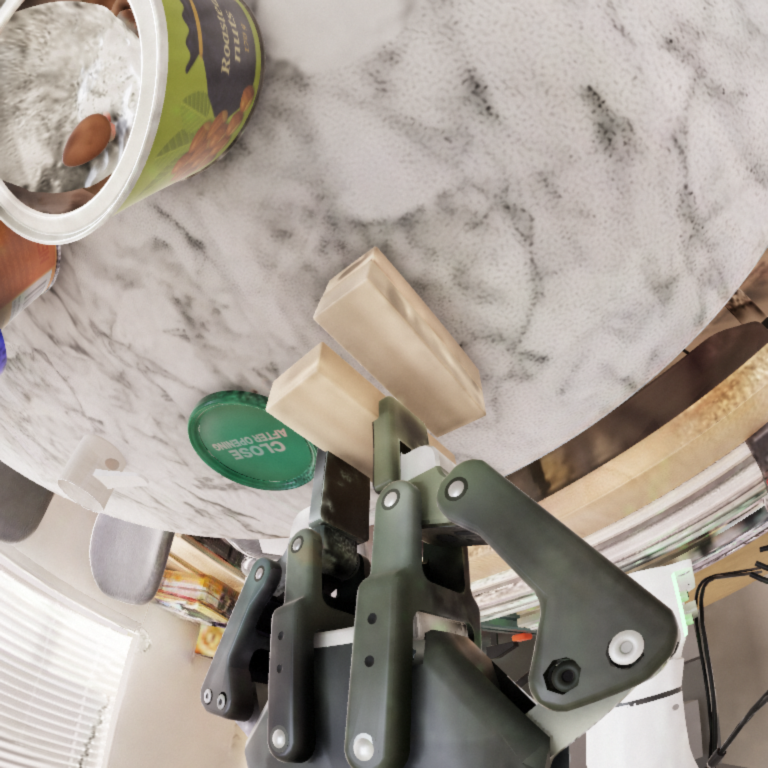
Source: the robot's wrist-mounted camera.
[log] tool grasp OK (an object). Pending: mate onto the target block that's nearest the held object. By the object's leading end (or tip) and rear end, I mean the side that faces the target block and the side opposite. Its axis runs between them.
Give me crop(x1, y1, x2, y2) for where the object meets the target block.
crop(210, 220, 540, 550)
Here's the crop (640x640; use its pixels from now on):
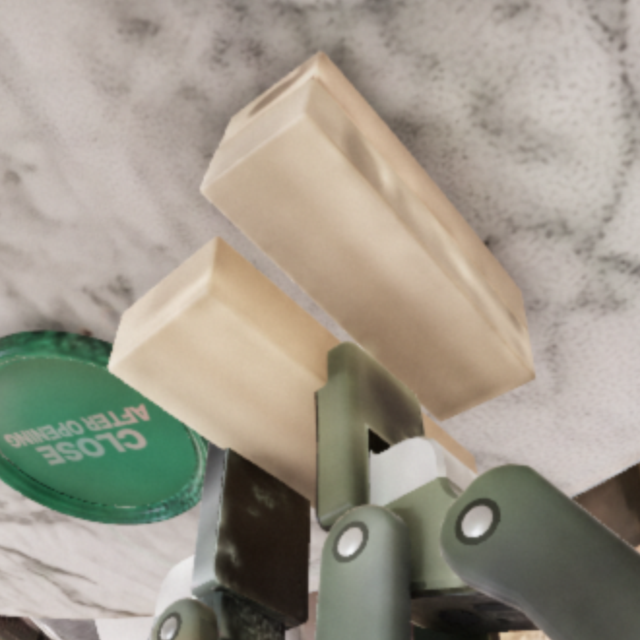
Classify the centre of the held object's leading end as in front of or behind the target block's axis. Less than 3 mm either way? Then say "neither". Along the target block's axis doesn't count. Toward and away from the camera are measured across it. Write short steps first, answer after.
Leading end at (315, 392), target block at (384, 293)
Gap along the axis ≈ 11.9 mm
Pushed straight on, it lands at (320, 349)
Its miss has a component of 61.1 px away from the viewer
Scale that way ≈ 3.79 px/mm
Offset = 61.1 / 3.79 = 16.1 mm
Answer: behind
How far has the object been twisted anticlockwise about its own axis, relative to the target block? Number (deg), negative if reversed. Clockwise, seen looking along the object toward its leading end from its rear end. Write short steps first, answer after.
Across its leading end, its midline runs from (268, 422) to (365, 360)
Matched to the target block, that would run from (267, 421) to (366, 361)
So it's rolled about 1° anticlockwise
Answer: +1
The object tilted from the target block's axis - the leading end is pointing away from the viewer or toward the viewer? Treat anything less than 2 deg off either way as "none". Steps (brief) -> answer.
If it were straight, the object would be seen about 48° from end-on
It's seen about 45° from end-on
Its rear end leans 48 - 45 = 3° toward the viewer, so its leading end points away from the viewer
Answer: away
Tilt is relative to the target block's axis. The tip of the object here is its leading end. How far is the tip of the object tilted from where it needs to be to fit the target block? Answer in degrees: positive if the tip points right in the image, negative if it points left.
-6°
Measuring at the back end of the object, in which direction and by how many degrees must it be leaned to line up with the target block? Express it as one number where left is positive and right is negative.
+6°
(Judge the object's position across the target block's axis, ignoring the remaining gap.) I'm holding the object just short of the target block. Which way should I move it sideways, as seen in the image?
Right.
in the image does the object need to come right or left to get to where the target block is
right
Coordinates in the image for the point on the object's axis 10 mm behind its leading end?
(315, 431)
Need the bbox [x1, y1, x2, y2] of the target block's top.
[193, 108, 540, 425]
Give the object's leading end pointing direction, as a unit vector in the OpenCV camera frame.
[-0.04, -0.64, 0.77]
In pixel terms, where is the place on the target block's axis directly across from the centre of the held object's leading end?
(382, 336)
